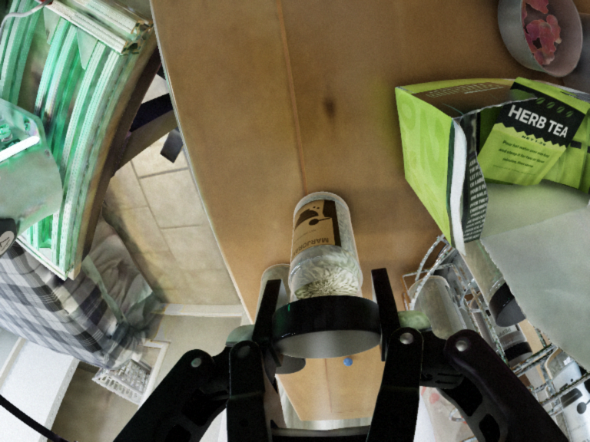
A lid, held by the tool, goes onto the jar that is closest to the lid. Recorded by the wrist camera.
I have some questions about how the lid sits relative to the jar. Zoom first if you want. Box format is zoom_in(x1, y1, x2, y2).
zoom_in(180, 80, 470, 370)
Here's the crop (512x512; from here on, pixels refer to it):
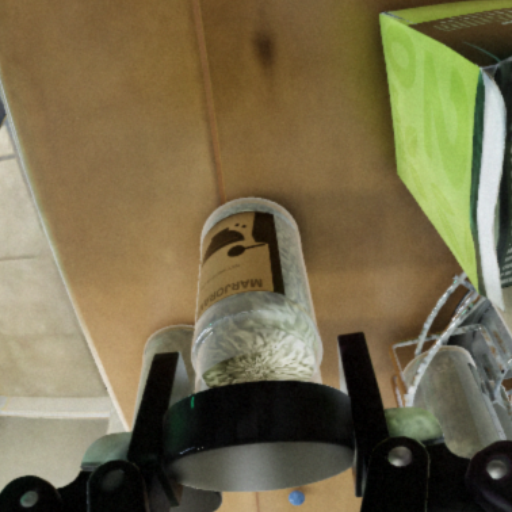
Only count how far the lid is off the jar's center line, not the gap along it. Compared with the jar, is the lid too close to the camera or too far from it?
Too close
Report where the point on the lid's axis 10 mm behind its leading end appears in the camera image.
[261, 460]
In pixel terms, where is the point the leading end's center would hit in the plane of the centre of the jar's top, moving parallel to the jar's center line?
[253, 312]
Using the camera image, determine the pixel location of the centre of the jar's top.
[257, 369]
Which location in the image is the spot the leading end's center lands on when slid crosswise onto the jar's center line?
[261, 471]
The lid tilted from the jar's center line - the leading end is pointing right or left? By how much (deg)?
Left, 1°
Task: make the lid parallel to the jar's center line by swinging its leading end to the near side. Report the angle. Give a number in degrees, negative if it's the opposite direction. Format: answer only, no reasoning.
-14
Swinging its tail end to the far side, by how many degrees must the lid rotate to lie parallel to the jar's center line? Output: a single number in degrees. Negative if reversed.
-14
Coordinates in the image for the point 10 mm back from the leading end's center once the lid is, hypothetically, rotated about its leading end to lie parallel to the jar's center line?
[260, 456]
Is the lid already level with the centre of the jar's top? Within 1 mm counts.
No
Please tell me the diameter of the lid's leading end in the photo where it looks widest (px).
191 px
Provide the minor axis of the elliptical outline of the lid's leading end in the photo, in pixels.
68 px
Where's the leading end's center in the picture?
[258, 420]
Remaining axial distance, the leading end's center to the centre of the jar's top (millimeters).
37.7 mm
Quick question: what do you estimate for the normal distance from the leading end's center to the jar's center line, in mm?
25.3 mm
